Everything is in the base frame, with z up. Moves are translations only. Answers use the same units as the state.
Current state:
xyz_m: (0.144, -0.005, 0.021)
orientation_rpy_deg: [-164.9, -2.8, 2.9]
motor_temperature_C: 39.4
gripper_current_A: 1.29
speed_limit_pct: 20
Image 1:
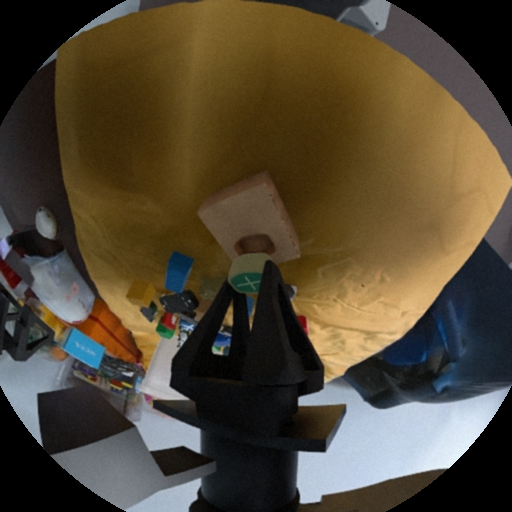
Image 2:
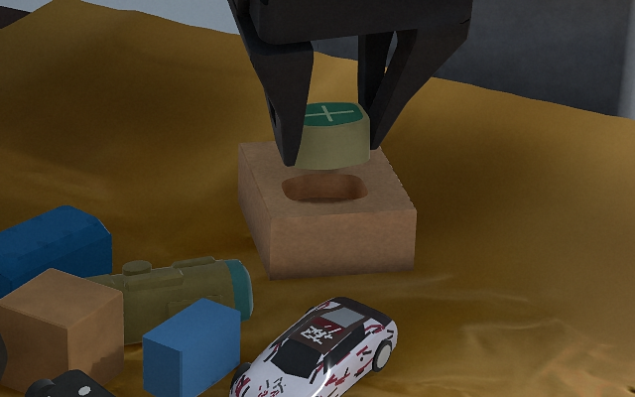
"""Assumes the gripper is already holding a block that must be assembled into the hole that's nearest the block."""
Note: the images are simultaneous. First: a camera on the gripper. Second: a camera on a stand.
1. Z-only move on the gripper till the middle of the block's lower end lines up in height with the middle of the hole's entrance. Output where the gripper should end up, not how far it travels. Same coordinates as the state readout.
(0.144, -0.005, 0.006)
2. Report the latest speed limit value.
20%
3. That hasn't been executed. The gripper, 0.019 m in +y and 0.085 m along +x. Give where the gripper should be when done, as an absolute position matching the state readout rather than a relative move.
(0.229, 0.014, 0.021)
